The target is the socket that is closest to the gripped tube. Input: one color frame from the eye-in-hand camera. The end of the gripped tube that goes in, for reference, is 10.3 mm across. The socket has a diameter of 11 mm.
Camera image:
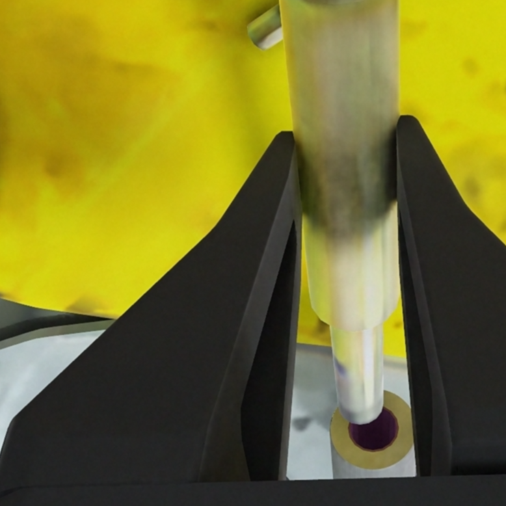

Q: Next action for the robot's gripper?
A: Move the gripped tube 3 mm right and 6 mm away from the camera. Then slide it straight in.
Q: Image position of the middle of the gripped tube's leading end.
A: (360, 405)
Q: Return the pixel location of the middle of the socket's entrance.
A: (373, 427)
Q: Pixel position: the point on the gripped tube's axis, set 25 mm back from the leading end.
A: (357, 340)
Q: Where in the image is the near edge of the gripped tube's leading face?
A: (361, 426)
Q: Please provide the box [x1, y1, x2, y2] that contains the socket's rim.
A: [350, 406, 396, 449]
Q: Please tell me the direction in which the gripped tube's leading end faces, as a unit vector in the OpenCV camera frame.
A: [0.00, 0.74, 0.67]
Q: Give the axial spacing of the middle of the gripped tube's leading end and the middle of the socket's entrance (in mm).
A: 22
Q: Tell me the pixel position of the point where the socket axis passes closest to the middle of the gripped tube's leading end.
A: (372, 379)
